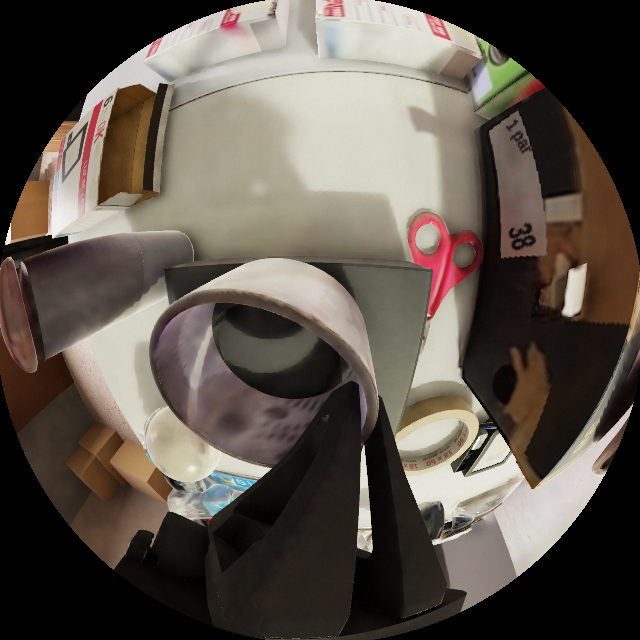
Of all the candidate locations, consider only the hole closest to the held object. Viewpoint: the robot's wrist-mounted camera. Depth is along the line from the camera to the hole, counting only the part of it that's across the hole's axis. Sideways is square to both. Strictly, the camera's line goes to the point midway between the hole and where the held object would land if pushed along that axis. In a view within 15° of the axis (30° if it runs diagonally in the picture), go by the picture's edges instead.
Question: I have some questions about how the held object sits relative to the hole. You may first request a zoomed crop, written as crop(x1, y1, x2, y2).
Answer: crop(130, 190, 520, 580)
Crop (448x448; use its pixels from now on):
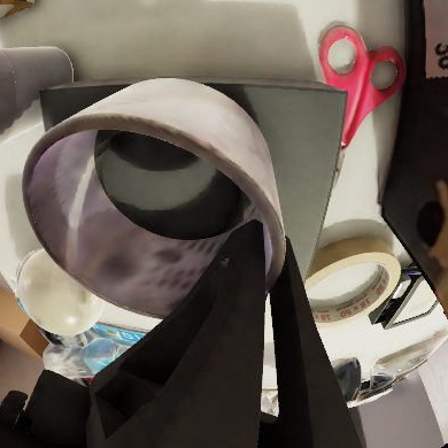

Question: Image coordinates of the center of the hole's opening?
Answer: (156, 212)

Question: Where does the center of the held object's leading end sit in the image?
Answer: (173, 175)

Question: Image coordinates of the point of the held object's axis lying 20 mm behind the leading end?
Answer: (159, 205)

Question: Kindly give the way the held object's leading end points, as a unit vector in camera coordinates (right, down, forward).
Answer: [0.09, -0.42, 0.90]

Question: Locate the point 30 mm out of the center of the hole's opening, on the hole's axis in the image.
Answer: (137, 255)

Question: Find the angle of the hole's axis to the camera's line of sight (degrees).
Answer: 38.0 degrees

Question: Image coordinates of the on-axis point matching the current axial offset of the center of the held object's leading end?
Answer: (154, 217)

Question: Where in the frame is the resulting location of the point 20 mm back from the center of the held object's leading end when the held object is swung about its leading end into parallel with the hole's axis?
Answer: (161, 201)

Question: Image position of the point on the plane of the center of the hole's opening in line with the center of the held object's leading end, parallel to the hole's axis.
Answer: (175, 171)

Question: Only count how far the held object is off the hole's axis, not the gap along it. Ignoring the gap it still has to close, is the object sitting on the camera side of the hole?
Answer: Yes

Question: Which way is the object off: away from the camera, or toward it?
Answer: toward

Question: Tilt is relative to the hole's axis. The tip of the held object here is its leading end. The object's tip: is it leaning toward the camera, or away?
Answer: toward

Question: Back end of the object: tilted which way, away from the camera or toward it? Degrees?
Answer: Away from the camera, 5.5°

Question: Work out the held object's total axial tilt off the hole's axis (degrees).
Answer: 5.5 degrees
